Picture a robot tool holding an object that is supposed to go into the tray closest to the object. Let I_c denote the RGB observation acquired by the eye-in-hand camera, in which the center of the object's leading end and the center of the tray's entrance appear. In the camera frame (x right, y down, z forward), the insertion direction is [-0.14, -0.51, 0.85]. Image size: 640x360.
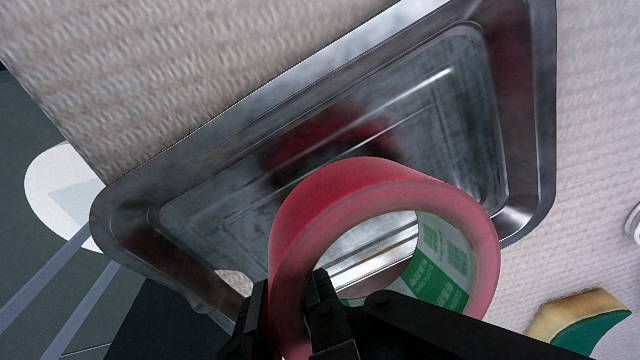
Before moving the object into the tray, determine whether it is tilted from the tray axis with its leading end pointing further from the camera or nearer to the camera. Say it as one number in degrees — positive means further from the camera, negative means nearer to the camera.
+13
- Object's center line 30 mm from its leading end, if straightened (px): x=375, y=288
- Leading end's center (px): x=358, y=243
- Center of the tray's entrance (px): x=352, y=222
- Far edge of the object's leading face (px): x=384, y=305
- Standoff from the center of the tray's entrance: 15.8 mm
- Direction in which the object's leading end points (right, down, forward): [-0.19, -0.26, 0.95]
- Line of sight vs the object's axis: 35 degrees
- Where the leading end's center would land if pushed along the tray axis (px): x=351, y=225
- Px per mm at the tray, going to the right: 1.6

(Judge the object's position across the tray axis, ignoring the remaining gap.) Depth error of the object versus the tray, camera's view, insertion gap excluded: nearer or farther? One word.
farther

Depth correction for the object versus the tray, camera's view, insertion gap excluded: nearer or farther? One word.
nearer
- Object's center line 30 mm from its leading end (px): x=379, y=275

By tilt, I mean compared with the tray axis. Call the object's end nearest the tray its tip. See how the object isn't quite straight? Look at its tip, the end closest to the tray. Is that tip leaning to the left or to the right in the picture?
Left

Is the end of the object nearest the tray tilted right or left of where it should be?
left
